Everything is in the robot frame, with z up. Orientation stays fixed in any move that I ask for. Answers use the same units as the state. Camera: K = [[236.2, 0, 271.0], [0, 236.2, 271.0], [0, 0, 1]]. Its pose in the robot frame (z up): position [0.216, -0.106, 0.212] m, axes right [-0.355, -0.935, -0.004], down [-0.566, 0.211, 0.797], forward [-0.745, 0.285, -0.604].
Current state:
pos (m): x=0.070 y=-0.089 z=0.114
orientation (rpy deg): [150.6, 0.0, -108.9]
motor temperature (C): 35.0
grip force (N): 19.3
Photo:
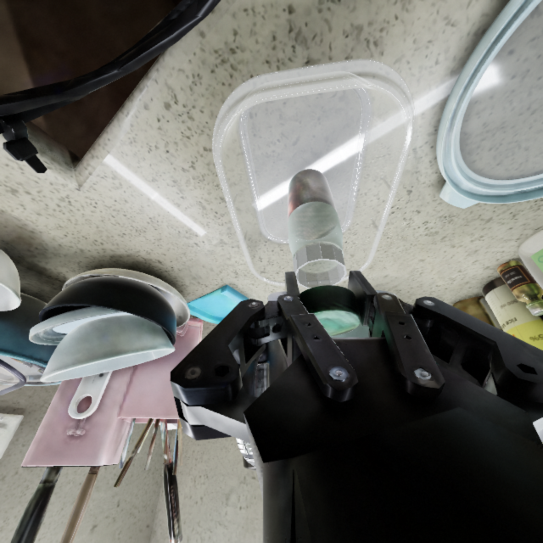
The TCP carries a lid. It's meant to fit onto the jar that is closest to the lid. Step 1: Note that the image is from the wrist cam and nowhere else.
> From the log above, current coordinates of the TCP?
x=0.070 y=-0.089 z=0.114
